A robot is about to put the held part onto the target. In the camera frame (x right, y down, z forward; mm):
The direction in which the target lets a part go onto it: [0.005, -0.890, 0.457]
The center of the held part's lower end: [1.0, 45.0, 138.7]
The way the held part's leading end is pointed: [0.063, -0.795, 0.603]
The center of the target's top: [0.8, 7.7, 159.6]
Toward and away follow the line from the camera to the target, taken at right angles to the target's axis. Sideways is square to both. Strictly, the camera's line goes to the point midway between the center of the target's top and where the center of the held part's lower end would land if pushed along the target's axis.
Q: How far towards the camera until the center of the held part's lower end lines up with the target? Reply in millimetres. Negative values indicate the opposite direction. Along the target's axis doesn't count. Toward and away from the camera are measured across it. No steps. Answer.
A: -2
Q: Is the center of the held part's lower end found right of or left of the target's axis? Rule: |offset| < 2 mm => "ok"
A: ok
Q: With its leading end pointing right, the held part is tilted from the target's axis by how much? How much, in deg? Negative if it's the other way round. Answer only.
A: 3
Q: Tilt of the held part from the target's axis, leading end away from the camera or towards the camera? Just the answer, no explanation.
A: Away
